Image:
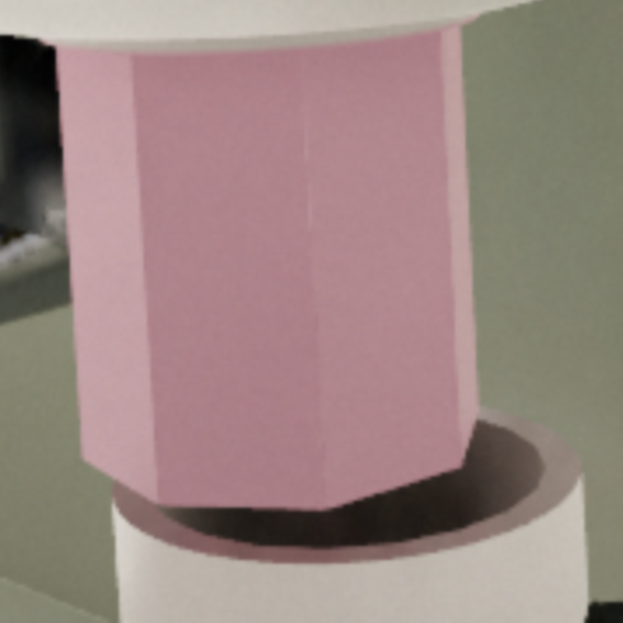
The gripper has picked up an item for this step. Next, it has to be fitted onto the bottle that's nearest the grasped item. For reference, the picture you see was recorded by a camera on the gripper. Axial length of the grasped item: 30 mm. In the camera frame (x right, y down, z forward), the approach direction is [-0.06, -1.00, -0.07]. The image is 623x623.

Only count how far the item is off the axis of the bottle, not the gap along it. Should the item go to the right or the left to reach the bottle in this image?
The left
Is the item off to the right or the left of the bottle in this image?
The right
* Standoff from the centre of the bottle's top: 5 mm
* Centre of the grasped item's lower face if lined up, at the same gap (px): (291, 534)
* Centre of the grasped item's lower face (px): (346, 470)
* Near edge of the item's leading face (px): (355, 562)
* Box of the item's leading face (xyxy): [111, 398, 581, 564]
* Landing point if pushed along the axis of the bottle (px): (340, 380)
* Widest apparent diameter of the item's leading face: 470 px
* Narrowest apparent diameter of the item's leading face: 163 px
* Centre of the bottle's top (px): (285, 436)
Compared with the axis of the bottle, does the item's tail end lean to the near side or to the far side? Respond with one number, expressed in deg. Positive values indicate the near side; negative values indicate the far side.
+1.2
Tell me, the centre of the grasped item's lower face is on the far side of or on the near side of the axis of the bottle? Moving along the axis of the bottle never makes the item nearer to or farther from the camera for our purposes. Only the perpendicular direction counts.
Far side
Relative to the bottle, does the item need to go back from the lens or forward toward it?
Forward toward the lens, 8 mm.
